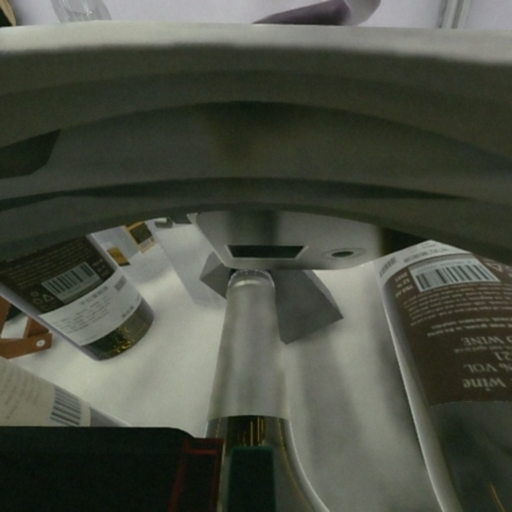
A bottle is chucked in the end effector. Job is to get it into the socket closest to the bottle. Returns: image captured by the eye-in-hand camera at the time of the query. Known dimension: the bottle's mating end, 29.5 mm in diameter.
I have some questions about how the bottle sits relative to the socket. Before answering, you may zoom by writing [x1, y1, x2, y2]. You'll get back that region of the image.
[110, 210, 340, 440]
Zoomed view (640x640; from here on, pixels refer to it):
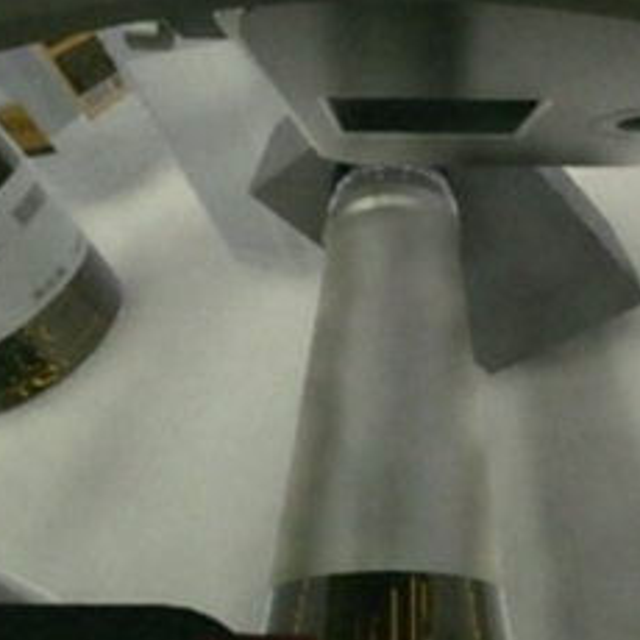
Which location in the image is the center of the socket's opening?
x=392, y=191
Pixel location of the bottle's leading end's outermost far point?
x=393, y=236
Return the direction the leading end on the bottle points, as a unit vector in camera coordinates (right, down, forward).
[-0.01, -0.61, 0.79]
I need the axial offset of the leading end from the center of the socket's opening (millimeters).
2.9 mm
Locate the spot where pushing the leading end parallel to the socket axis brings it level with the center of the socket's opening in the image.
x=393, y=191
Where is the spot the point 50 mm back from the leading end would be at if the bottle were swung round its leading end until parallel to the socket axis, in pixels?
x=393, y=421
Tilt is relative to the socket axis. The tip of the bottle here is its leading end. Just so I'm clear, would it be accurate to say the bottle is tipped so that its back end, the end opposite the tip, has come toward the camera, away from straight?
No
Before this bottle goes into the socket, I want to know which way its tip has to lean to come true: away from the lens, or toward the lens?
Away from the lens
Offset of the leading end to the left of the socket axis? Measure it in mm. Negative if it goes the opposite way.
-0.3
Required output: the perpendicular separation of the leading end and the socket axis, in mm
0.3 mm
